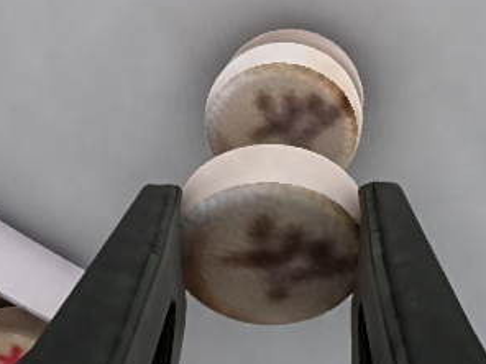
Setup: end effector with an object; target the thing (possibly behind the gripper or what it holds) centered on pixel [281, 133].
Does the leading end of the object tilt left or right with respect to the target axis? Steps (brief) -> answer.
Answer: Leading end at [271, 216]
10 mm back along its center line: [269, 262]
If it were straight, that would be at [264, 258]
The difference has a component of 4.9 px right
At about 7.89 px/mm, that's 4.9 / 7.89 = 0.6 mm
Its tail end leans asin(0.6 / 10) = 3° that way, so its leading end points left
So: left
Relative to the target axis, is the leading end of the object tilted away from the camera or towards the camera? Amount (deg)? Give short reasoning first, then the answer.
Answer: If it were straight, the object would be seen about 34° from end-on
It's seen about 37° from end-on
Its tail end leans 37 - 34 = 3° away from the camera, so its leading end points towards the camera
So: towards, 3°
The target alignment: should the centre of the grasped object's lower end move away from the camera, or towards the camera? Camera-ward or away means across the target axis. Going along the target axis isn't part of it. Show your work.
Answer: Leading end at [271, 216], target at [281, 133]
Gap along the axis ≈ 22.7 mm
Pushed straight on, it lands at [282, 142]
Its miss has a component of 8.8 px away from the camera
Scale that way ≈ 5.26 px/mm
Offset = 8.8 / 5.26 = 1.7 mm
So: towards
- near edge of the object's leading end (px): [283, 139]
